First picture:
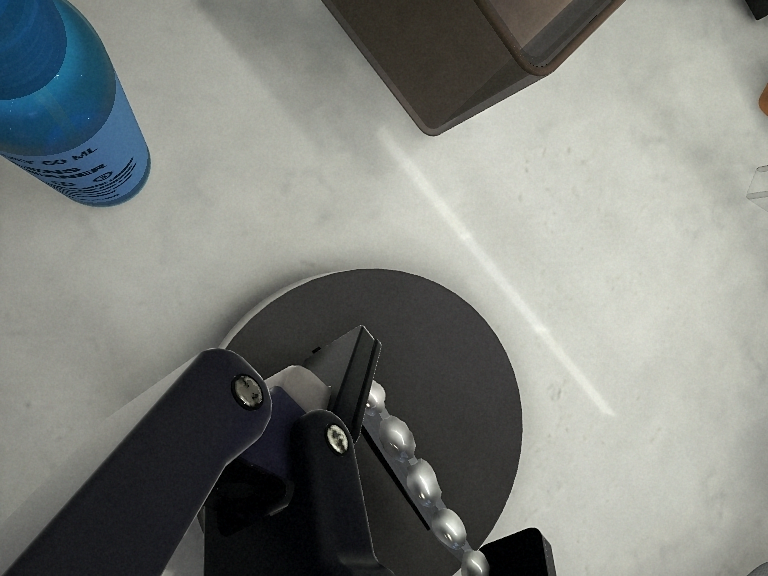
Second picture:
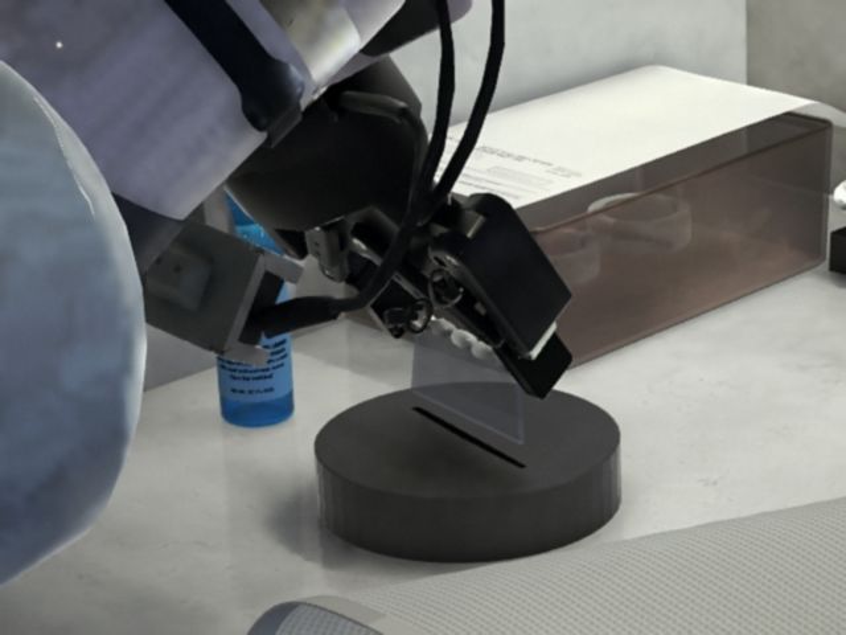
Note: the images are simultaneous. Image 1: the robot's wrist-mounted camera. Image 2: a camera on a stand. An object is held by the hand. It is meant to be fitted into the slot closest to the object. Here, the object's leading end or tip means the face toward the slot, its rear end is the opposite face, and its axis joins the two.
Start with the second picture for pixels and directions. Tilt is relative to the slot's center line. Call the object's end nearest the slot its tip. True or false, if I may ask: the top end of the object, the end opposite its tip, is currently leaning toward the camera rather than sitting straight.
False

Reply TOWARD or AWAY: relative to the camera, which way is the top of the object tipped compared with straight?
AWAY

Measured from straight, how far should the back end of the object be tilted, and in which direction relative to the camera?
2°, toward the camera
